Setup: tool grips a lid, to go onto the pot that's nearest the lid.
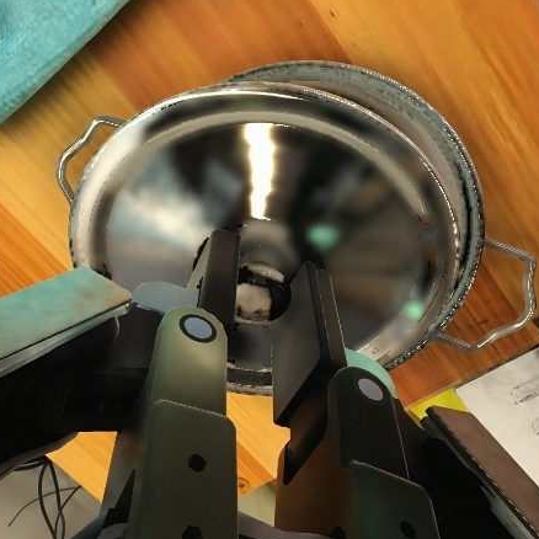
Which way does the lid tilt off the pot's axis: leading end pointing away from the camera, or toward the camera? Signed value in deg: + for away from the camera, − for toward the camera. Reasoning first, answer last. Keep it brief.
Leading end at [258, 267]
10 mm back along its center line: [256, 292]
If it were straight, that would be at [256, 284]
The difference has a component of 8.1 px away from the camera
At about 3.58 px/mm, that's 8.1 / 3.58 = 2.3 mm
Its tail end leans asin(2.3 / 10) = 13° that way, so its leading end points toward the camera
So: -13
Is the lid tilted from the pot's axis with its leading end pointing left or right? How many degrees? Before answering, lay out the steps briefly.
Leading end at [258, 267]
10 mm back along its center line: [256, 292]
If it were straight, that would be at [256, 284]
The difference has a component of 0.8 px left
At about 4.03 px/mm, that's 0.8 / 4.03 = 0.2 mm
Its tail end leans asin(0.2 / 10) = 1° that way, so its leading end points right
So: Right, 1 degree
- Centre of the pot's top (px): [300, 250]
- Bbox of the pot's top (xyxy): [126, 61, 485, 392]
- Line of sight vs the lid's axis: 39 degrees
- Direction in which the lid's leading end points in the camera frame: [0.10, -0.63, 0.77]
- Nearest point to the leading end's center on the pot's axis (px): [301, 268]
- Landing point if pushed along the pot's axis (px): [261, 249]
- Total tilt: 13 degrees
